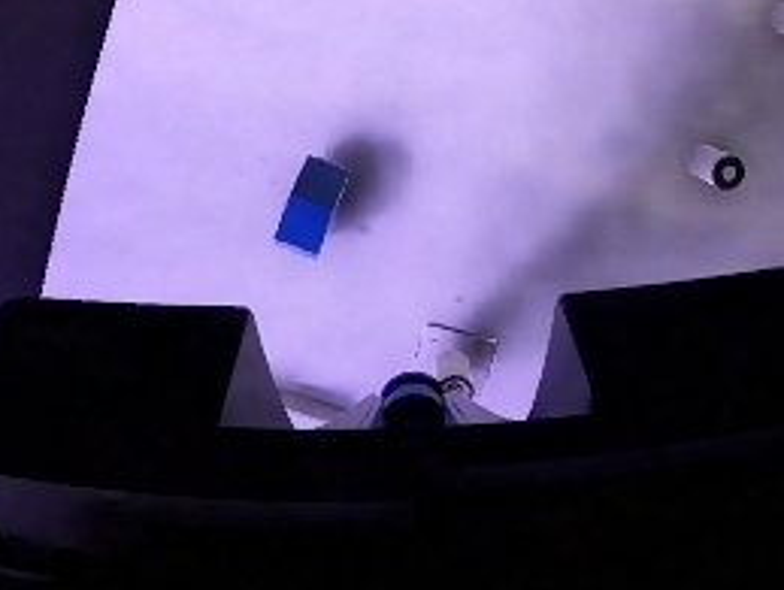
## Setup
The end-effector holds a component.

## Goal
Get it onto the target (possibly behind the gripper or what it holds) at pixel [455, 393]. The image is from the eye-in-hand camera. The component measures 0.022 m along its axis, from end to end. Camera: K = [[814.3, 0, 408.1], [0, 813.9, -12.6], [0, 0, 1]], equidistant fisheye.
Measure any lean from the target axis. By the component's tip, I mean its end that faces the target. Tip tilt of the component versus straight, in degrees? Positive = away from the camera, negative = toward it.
+8°
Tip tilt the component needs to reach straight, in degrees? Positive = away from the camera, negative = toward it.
-8°
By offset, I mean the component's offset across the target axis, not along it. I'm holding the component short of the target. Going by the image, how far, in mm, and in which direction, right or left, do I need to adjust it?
8.8 mm, right
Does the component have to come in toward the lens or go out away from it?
out
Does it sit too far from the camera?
No.
